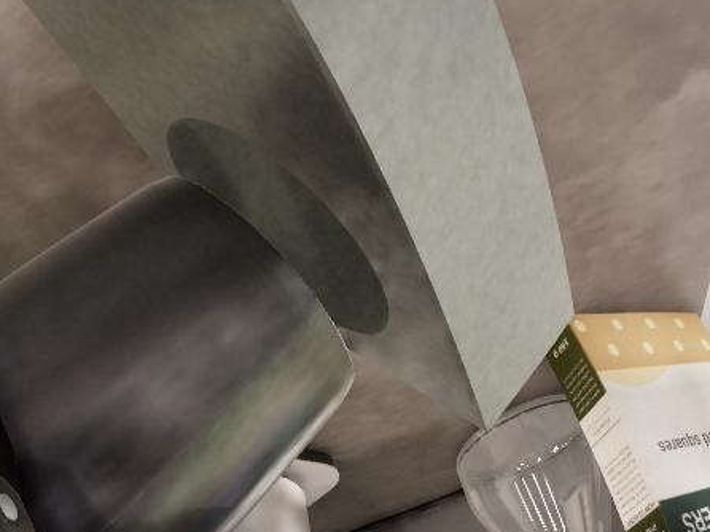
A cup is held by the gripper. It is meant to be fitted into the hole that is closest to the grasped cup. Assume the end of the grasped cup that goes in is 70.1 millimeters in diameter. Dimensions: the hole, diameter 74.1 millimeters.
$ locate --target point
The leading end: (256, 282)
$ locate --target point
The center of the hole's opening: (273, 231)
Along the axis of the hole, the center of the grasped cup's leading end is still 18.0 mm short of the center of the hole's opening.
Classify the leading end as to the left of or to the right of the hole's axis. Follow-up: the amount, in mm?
Right, 5.5 mm
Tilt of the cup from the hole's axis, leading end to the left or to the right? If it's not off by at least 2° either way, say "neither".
Right
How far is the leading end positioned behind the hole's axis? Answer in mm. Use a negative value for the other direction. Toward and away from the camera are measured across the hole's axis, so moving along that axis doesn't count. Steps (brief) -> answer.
Leading end at (256, 282), hole at (273, 231)
Gap along the axis ≈ 18.0 mm
Pushed straight in, it lands at (310, 225)
Its miss has a component of 30.2 px toward the viewer
Scale that way ≈ 1.36 px/mm
Offset = 30.2 / 1.36 = 22.2 mm
Answer: -22.2
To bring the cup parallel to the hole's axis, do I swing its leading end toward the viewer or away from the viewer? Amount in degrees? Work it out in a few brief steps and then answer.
If it were straight, the cup would be seen about 76° from end-on
It's seen about 77° from end-on
Its tail end leans 77 - 76 = 1° away from the viewer, so its leading end points toward the viewer
Answer: Away, 1°
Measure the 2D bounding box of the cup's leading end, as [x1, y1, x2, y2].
[163, 173, 356, 386]
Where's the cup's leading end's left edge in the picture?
(163, 181)
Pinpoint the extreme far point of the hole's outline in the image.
(249, 259)
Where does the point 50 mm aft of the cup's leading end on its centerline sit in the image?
(81, 439)
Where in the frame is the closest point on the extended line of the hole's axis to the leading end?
(224, 281)
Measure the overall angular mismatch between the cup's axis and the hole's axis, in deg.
4°
